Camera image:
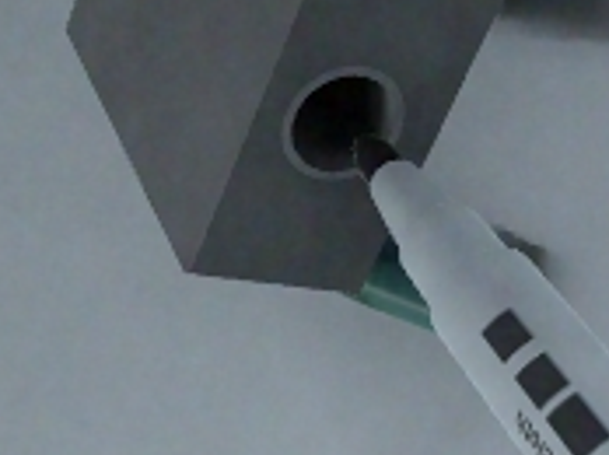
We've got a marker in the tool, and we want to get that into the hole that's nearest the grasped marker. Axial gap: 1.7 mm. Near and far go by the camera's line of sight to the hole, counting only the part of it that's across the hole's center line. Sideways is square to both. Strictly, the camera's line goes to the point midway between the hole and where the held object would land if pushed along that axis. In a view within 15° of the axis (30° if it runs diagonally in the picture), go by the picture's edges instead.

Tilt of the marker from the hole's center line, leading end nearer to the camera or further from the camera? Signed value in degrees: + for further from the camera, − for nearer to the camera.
-1
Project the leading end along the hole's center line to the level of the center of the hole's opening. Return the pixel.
[355, 131]
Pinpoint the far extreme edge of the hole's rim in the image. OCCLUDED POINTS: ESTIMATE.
[369, 159]
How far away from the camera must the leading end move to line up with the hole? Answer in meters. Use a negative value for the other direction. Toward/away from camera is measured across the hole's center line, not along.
-0.0017
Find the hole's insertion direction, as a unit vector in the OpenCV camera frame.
[-0.45, -0.62, 0.64]
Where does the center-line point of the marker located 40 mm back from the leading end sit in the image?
[537, 365]
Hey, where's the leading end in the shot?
[360, 139]
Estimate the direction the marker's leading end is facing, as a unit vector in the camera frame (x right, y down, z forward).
[-0.48, -0.61, 0.63]
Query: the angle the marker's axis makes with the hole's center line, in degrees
2°
